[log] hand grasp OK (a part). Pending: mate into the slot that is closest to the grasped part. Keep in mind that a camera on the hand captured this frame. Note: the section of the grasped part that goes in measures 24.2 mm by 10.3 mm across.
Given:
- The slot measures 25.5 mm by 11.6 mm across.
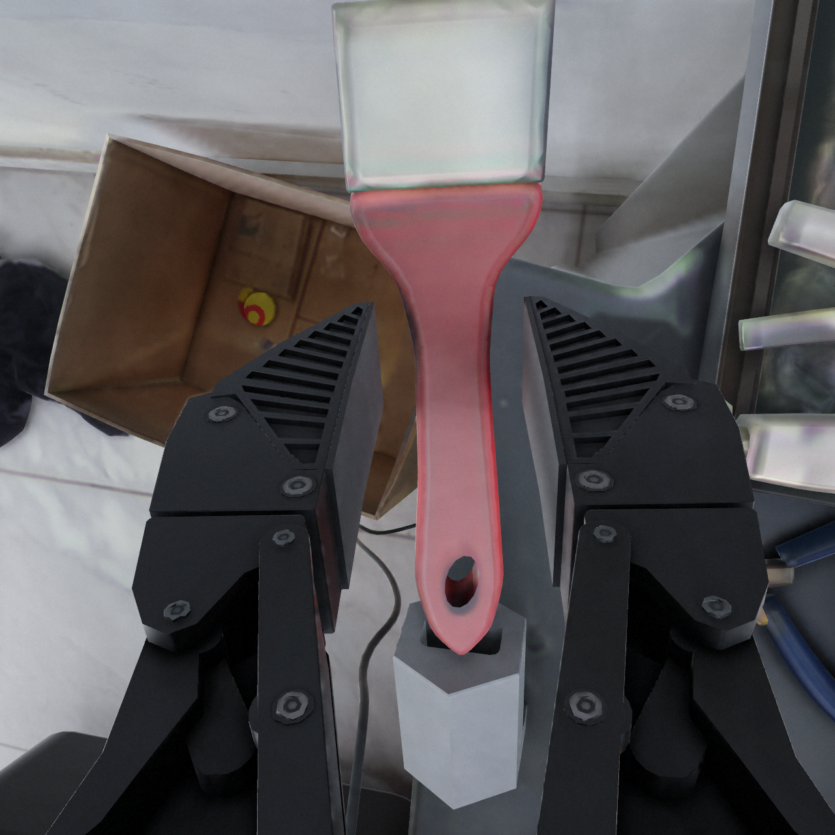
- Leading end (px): [461, 644]
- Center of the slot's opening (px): [461, 636]
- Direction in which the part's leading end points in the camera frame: [0.05, 0.85, 0.52]
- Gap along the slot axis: 9 mm
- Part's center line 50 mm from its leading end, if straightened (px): [456, 512]
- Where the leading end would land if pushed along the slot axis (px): [461, 666]
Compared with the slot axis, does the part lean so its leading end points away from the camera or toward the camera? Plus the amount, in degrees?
0 degrees
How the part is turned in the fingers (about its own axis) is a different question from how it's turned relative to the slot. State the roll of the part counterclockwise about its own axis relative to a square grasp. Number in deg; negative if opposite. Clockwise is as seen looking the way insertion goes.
1
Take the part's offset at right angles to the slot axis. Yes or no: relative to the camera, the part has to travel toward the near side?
No
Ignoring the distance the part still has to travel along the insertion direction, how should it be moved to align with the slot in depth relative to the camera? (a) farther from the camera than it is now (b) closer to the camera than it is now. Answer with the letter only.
a
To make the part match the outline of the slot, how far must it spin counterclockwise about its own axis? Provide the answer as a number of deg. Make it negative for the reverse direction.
-11
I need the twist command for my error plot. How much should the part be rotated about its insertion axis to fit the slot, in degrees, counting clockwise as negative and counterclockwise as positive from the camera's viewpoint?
-11°
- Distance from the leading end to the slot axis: 12 mm
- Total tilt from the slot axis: 0 degrees
